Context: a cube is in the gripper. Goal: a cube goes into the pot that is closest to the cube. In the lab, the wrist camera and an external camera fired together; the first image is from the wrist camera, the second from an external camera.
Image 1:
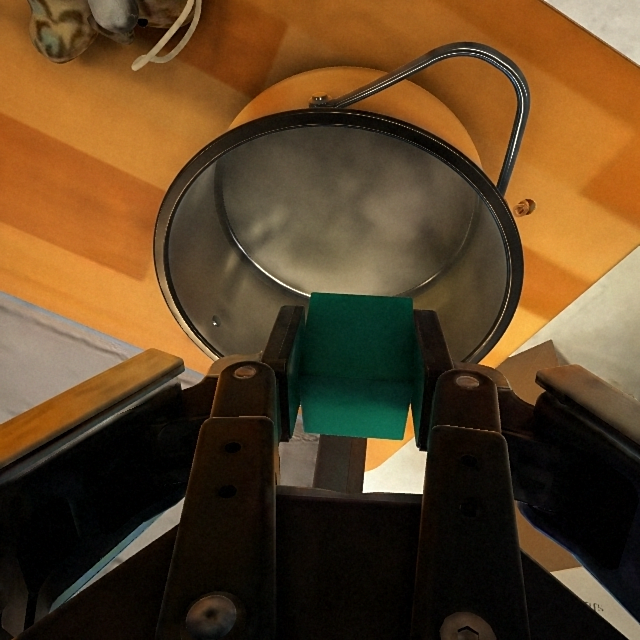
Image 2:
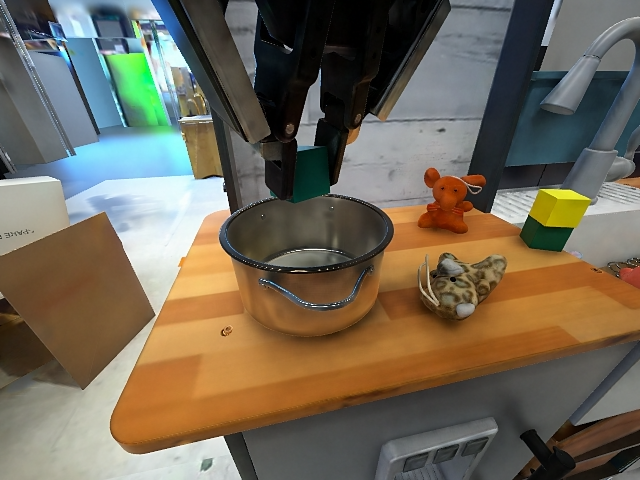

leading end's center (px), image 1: [359, 328]
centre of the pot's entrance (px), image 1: [331, 294]
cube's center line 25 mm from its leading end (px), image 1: [354, 397]
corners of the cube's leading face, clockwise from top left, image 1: [310, 290], [413, 296], [403, 361], [314, 355]
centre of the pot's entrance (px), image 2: [307, 220]
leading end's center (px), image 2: [299, 194]
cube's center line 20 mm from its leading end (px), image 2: [296, 163]
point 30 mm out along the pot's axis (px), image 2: [305, 182]
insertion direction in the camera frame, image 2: [0.02, 0.87, 0.50]
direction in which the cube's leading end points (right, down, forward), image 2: [0.09, 0.90, 0.43]
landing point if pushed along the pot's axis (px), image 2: [302, 229]
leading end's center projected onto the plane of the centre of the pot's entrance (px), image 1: [364, 276]

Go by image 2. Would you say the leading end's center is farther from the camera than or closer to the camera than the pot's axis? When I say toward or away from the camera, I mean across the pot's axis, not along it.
closer

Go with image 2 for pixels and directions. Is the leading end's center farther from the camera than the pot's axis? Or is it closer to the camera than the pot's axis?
closer

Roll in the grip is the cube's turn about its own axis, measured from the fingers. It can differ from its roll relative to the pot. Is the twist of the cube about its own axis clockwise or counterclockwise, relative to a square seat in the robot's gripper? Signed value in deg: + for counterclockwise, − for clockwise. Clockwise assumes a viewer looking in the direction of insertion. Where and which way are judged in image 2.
0

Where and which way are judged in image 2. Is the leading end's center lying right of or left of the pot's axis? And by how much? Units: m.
left, 0.0042 m

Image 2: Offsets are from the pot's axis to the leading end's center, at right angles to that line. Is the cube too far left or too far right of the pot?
left

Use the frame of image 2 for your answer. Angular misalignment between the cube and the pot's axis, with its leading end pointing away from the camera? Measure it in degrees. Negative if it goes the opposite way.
-4

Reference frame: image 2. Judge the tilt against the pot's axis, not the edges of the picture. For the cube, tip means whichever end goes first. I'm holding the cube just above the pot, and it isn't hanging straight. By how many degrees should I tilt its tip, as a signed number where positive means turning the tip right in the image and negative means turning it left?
-4°

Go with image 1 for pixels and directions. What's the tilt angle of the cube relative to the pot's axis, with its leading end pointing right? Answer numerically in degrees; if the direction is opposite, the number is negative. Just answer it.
-1
